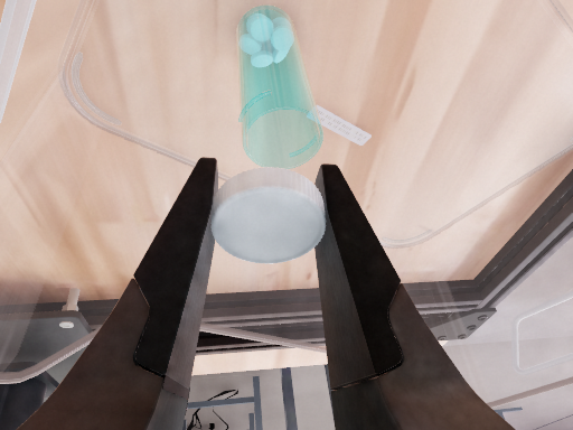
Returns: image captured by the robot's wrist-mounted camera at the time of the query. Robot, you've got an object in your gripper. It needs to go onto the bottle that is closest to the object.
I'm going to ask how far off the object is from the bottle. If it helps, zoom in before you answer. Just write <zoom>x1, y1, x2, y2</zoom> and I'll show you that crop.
<zoom>110, 60, 360, 310</zoom>
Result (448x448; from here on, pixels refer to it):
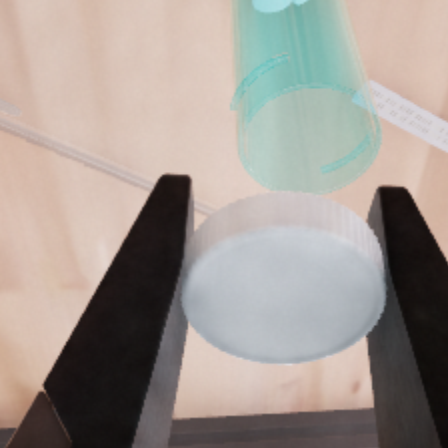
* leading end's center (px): [283, 266]
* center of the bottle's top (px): [310, 144]
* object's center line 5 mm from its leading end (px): [284, 294]
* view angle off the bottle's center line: 41 degrees
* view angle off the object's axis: 45 degrees
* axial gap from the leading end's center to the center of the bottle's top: 24.6 mm
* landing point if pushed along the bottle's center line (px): [270, 145]

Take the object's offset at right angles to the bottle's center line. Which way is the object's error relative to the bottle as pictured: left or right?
Left

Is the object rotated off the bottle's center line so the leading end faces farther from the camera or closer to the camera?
farther

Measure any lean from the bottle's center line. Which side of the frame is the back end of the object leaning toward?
Left

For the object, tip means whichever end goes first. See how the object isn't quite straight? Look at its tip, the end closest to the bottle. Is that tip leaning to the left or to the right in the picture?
Right
